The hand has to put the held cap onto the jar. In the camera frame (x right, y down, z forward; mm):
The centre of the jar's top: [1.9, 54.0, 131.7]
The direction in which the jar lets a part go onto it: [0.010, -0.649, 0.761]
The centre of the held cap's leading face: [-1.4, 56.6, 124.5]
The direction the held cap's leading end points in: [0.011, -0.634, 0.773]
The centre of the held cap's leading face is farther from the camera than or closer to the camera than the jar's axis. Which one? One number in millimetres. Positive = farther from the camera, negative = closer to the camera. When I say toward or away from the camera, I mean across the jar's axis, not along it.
-2.7
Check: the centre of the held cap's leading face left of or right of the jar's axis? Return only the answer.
Left
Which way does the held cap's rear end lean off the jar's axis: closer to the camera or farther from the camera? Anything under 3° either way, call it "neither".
neither
